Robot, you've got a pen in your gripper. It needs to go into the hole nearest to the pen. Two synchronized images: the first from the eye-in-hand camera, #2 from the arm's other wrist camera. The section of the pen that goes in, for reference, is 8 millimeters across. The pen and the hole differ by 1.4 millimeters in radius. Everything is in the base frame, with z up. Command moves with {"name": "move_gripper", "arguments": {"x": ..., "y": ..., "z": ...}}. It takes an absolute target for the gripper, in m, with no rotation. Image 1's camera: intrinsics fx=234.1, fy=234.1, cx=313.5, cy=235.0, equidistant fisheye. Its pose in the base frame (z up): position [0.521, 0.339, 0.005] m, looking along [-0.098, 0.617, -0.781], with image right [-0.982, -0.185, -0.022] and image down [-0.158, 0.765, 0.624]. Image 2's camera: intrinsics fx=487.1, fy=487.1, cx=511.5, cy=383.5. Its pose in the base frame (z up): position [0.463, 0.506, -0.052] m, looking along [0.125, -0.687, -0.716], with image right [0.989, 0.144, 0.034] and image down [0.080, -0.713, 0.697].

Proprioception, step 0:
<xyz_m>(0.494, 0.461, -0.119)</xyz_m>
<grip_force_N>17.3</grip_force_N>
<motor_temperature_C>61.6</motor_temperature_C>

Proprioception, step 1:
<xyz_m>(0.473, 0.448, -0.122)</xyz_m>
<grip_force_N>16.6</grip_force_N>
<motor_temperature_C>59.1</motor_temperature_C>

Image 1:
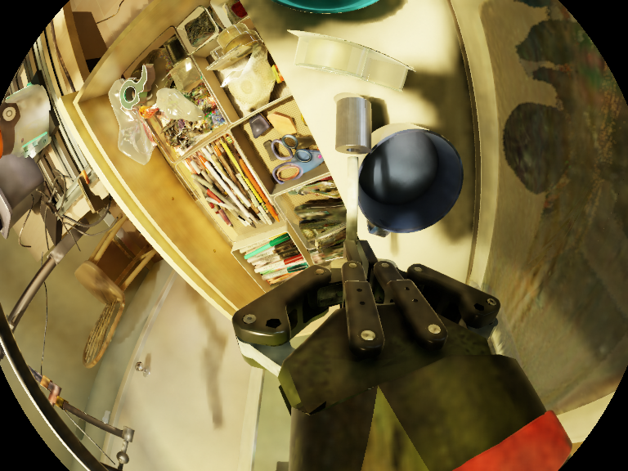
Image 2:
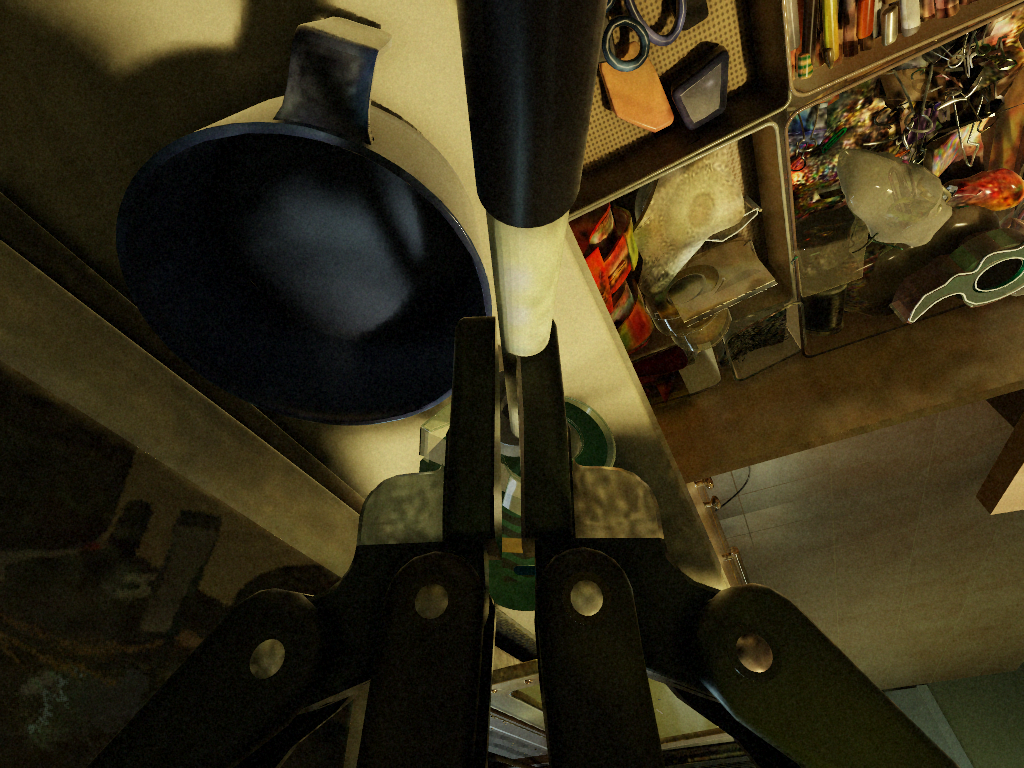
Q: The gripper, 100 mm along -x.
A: {"name": "move_gripper", "arguments": {"x": 0.373, "y": 0.448, "z": -0.122}}
